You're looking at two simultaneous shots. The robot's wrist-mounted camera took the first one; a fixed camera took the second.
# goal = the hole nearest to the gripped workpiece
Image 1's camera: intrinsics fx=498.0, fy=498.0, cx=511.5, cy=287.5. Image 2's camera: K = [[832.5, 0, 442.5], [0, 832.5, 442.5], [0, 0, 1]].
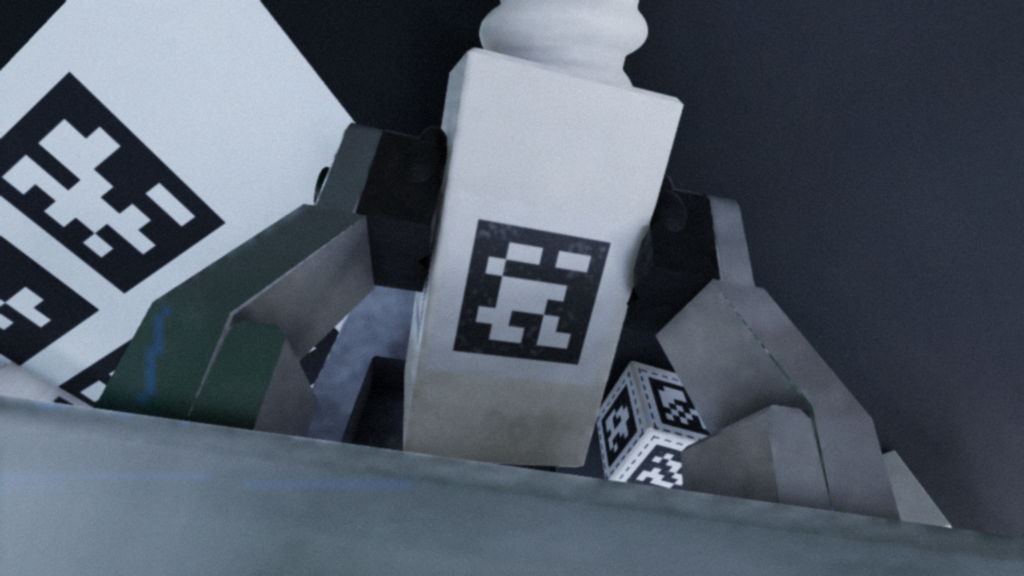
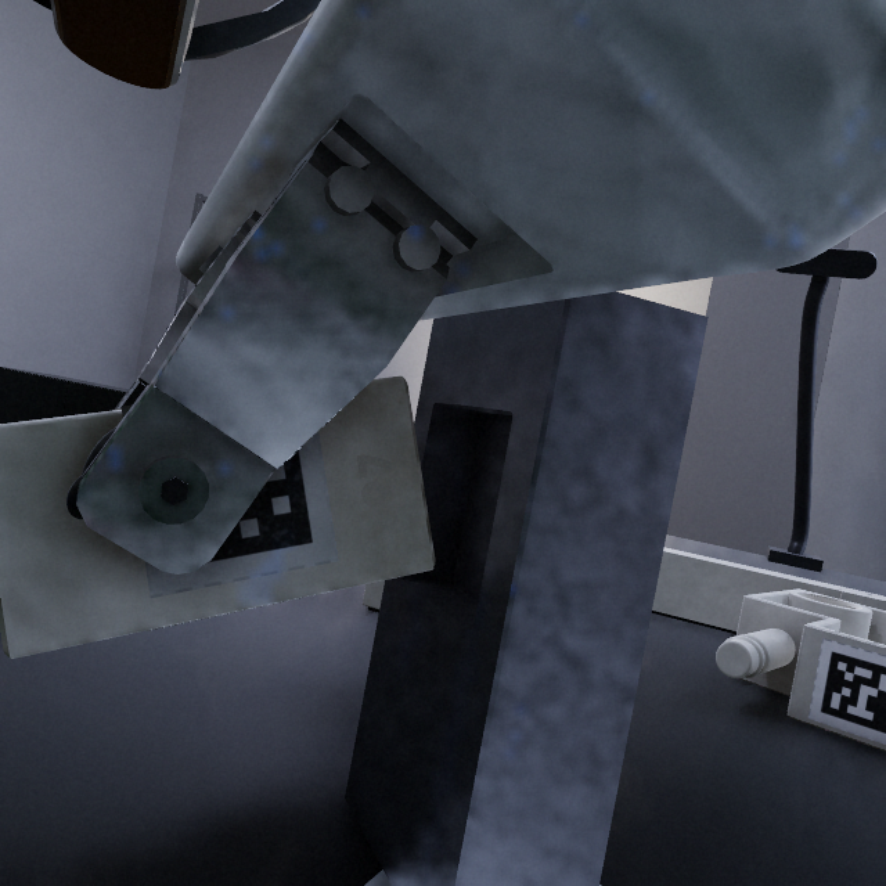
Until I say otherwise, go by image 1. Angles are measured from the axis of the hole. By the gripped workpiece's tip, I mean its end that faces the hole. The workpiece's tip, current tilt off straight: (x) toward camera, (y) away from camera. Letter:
x
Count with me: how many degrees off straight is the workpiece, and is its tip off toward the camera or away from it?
18 degrees, toward the camera.
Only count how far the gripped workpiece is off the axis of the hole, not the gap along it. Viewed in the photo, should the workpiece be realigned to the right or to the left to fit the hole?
Left
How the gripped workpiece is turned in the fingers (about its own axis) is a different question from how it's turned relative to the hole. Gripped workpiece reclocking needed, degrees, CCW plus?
-9°
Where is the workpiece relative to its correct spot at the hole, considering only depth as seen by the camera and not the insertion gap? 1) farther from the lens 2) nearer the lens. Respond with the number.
2
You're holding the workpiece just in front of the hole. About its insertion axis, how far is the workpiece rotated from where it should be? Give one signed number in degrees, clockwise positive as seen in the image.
-9°
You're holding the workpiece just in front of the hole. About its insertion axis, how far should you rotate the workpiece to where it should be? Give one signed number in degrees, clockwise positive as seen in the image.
+9°
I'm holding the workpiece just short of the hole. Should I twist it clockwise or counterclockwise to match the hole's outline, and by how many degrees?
Clockwise, 9 degrees.
